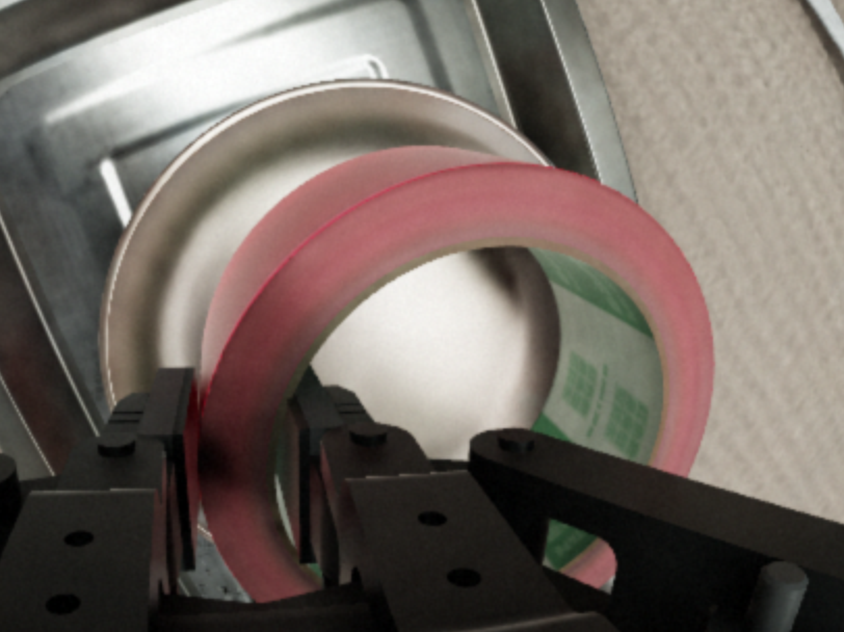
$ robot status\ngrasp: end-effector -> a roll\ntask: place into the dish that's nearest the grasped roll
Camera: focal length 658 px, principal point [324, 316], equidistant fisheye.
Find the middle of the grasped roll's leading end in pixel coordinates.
[420, 366]

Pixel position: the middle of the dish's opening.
[371, 354]

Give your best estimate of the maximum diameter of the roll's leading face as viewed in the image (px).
419 px

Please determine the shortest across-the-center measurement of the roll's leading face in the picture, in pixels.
377 px

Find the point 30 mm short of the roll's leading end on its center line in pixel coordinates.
[464, 423]

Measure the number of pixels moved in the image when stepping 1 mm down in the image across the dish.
3.7

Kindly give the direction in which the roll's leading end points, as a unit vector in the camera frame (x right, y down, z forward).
[-0.16, -0.30, 0.94]

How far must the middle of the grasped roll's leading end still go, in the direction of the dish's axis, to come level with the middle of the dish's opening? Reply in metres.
0.0168 m

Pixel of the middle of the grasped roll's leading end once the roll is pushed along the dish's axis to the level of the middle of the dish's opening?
[403, 347]

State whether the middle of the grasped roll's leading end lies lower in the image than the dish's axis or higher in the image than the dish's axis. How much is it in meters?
higher, 0.0017 m

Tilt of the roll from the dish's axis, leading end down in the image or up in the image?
up

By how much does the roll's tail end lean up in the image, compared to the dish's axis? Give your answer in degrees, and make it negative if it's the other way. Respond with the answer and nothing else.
-5

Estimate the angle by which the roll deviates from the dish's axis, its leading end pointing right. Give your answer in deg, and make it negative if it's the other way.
-2

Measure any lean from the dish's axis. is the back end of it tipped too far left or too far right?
right
